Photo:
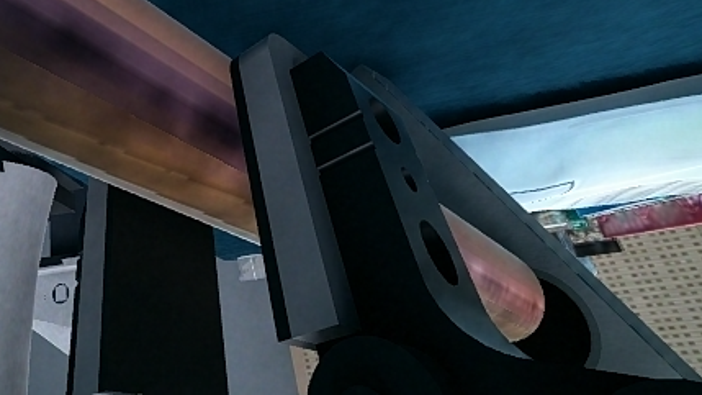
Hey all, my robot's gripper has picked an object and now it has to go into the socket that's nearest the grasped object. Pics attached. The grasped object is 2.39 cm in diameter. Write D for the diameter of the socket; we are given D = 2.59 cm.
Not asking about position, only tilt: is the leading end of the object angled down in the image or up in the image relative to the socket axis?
Down
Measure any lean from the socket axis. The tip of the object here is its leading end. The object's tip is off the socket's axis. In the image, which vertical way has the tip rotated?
Down
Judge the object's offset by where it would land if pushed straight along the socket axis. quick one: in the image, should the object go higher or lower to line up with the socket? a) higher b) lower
b
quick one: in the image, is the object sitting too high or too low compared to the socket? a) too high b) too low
a
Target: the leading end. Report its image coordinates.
[497, 295]
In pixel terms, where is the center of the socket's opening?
[531, 325]
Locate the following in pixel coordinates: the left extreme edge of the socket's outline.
[480, 320]
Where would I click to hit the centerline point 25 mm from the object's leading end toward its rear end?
[461, 275]
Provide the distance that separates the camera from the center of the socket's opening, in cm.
19.3 cm
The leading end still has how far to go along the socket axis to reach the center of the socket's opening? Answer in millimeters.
Can't tell exactly when looking along the axis: probably 0 to 19 mm. A look from the side would help.
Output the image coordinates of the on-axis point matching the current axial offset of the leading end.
[527, 328]
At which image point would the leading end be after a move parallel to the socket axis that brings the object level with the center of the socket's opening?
[502, 293]
